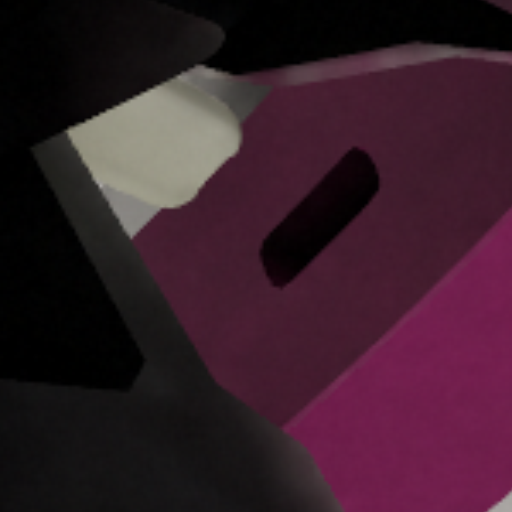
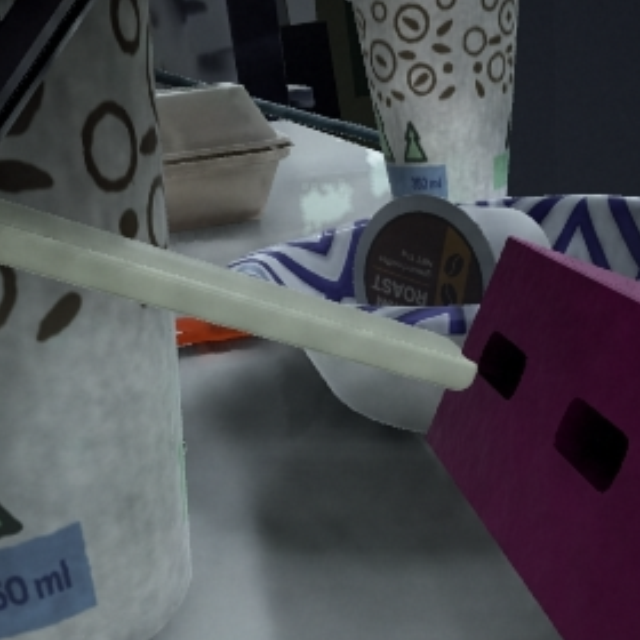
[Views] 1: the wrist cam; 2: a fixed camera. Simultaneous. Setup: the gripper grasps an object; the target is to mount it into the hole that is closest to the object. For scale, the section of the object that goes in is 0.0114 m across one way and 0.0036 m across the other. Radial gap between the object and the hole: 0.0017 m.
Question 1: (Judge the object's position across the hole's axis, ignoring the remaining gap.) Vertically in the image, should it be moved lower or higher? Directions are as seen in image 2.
Lower
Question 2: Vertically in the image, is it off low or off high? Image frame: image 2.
High
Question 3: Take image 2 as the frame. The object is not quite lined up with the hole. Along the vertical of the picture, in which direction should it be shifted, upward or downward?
Downward
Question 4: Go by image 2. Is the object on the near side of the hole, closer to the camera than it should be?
No
